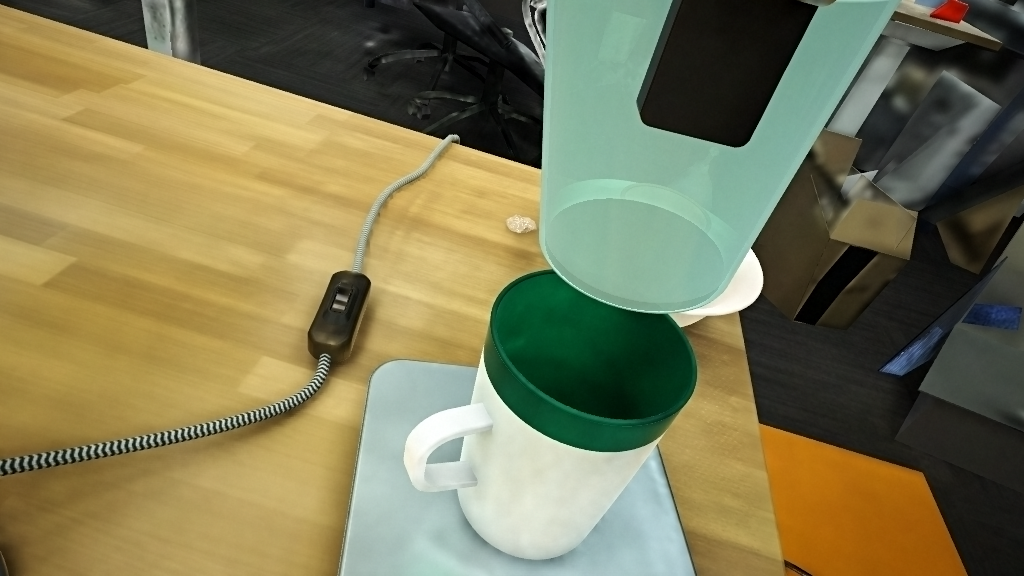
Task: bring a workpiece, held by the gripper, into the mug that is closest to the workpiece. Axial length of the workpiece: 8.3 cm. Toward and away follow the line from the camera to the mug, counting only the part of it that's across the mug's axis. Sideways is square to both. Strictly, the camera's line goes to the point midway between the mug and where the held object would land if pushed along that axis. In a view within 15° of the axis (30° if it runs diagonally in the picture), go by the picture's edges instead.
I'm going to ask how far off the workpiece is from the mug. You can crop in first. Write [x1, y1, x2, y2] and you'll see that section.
[370, 10, 840, 480]
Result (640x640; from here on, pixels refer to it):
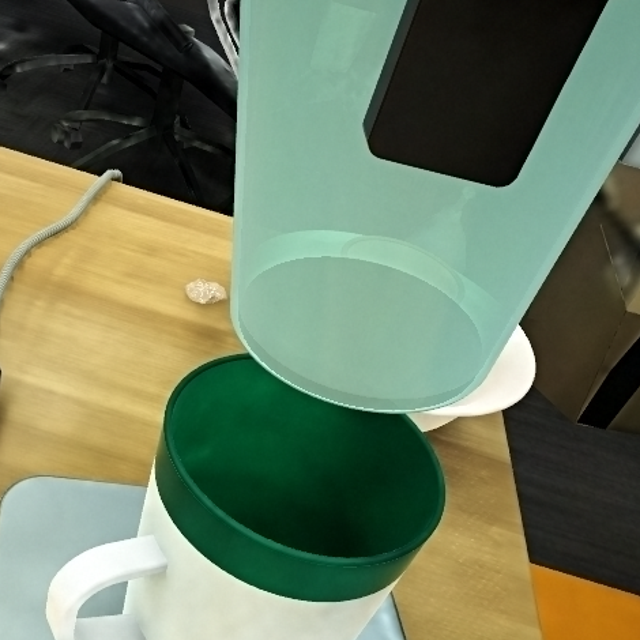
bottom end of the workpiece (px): [358, 329]
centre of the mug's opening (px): [306, 443]
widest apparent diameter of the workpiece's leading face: 264 px
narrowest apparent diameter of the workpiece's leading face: 145 px
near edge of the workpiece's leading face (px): [325, 405]
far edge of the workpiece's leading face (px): [383, 270]
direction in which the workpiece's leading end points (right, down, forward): [-0.10, 0.77, 0.63]
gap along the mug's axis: 37.3 mm
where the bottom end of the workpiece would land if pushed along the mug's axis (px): [306, 445]
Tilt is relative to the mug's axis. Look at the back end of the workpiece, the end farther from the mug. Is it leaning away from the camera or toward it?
Toward it
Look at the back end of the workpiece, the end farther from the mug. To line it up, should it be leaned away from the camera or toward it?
Away
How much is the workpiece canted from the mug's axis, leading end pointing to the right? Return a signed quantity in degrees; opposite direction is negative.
6.7
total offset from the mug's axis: 0.7 mm
